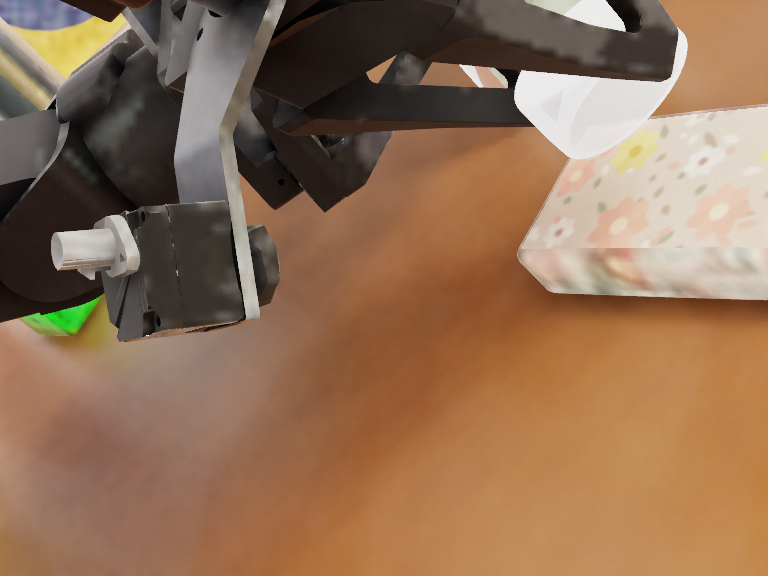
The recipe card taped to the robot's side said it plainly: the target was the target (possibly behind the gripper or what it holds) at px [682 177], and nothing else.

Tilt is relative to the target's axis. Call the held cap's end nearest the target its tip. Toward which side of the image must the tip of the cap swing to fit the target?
Left
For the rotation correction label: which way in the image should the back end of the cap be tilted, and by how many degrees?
Right, 7°
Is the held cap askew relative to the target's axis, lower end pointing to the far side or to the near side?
near side
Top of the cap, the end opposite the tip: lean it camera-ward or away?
Camera-ward
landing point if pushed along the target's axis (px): [686, 170]
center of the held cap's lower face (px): [623, 94]
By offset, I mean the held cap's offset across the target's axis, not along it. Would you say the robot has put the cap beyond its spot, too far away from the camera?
Yes
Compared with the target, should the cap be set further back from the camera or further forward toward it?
Further forward
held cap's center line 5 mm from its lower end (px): [610, 82]
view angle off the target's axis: 55°
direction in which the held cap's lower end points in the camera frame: [0.74, 0.57, 0.36]
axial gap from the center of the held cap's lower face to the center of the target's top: 32.0 mm
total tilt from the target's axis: 9°
